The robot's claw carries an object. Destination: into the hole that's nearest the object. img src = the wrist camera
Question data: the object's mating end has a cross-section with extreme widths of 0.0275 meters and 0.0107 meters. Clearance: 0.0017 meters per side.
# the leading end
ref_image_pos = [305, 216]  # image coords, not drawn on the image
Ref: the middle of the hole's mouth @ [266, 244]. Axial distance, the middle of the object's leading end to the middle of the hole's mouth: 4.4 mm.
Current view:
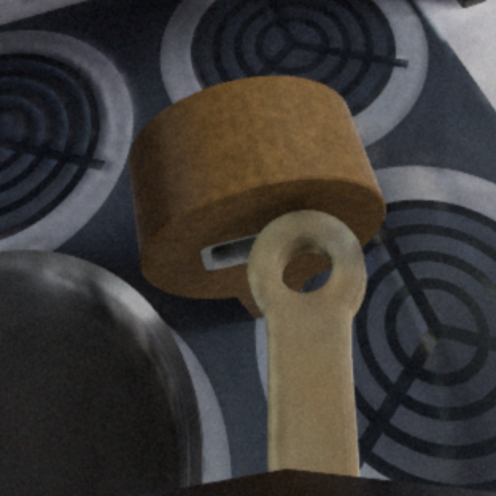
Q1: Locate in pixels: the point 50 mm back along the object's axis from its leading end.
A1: [312, 451]
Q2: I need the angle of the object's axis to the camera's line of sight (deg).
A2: 64 degrees
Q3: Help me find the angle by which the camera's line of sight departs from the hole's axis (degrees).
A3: 67 degrees
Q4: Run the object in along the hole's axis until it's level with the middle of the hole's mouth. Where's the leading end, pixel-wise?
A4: [300, 200]
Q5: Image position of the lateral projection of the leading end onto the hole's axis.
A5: [270, 260]
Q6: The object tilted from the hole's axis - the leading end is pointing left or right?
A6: right
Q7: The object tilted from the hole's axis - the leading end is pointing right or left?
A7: right
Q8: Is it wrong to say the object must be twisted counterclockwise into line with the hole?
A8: Yes
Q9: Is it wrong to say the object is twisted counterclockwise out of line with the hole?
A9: No
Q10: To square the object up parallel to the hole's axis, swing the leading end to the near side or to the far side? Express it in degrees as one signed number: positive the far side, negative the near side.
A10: -3
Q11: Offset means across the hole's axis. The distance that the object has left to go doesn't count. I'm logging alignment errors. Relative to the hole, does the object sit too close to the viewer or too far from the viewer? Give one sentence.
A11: It sits too close to the viewer.
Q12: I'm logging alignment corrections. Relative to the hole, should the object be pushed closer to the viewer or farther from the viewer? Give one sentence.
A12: It should be pushed farther from the viewer.
